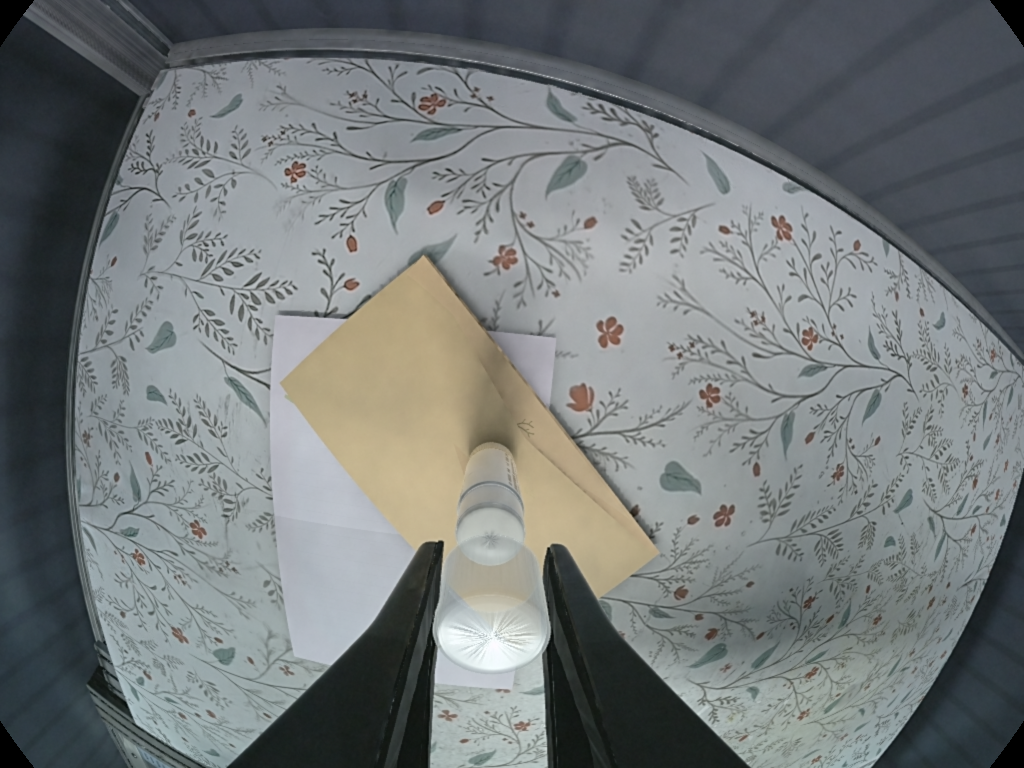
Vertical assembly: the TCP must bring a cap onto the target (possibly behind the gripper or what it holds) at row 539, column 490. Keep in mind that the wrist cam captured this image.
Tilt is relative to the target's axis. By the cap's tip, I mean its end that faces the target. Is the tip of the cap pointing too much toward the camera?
Yes

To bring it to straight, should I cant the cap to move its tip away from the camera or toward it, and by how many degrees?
Tip away from the camera, 2°

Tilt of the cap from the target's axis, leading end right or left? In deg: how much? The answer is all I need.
0°

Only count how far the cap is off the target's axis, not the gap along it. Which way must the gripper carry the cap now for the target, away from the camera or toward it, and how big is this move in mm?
Away from the camera, 2.1 mm.
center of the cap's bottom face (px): (491, 576)
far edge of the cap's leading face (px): (491, 613)
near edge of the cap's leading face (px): (491, 533)
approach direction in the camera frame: [-0.04, -0.08, 1.00]
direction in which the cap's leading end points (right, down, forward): [-0.04, -0.12, 0.99]
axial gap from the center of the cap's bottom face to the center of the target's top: 27.3 mm
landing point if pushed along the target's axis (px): (491, 533)
